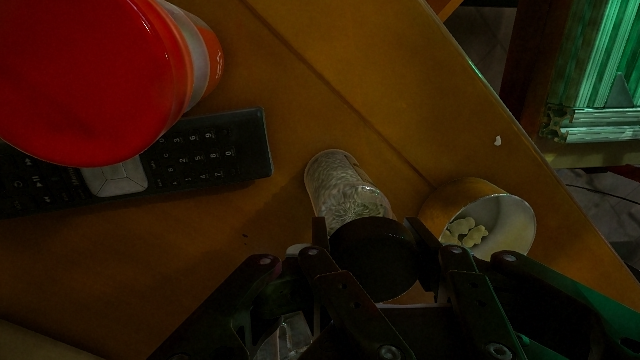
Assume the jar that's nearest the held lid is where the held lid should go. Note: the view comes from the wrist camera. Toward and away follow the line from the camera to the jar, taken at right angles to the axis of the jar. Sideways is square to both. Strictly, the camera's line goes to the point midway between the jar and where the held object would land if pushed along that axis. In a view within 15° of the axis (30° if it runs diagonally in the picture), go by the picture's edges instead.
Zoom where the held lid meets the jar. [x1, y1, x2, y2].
[280, 140, 450, 310]
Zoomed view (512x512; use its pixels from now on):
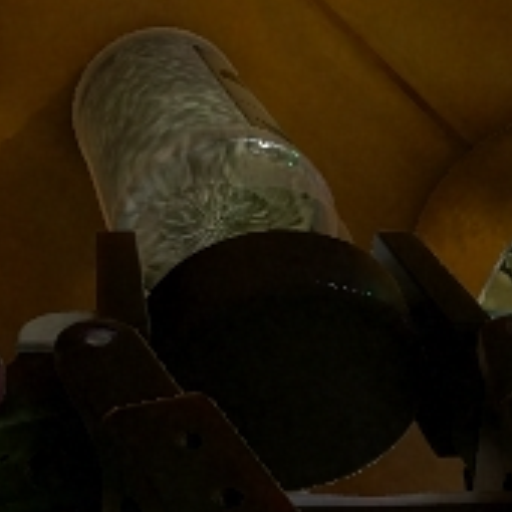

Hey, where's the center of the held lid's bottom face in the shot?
(269, 338)

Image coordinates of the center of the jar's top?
(229, 246)

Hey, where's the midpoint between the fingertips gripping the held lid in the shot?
(250, 279)

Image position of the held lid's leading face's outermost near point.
(216, 240)

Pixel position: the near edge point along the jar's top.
(182, 156)

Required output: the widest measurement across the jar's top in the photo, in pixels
228

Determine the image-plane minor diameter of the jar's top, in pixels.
190

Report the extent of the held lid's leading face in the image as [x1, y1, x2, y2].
[133, 228, 406, 434]

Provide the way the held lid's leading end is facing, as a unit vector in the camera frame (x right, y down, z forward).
[-0.03, -0.50, 0.87]

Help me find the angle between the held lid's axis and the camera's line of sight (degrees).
43.8

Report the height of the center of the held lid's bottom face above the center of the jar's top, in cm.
2.93

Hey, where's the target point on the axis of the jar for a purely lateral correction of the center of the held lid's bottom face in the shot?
(277, 335)

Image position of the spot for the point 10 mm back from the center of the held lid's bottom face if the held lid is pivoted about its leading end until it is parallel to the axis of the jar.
(289, 377)

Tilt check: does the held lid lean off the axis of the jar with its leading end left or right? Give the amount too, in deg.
10.1 deg right

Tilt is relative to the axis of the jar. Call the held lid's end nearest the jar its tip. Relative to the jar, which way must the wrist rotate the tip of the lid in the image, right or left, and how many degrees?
Left, 10.1 degrees

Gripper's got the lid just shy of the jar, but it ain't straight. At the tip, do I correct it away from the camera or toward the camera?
Away

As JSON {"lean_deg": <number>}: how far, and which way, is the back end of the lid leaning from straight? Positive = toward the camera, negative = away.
{"lean_deg": -3.1}

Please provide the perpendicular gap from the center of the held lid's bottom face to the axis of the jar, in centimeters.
0.14
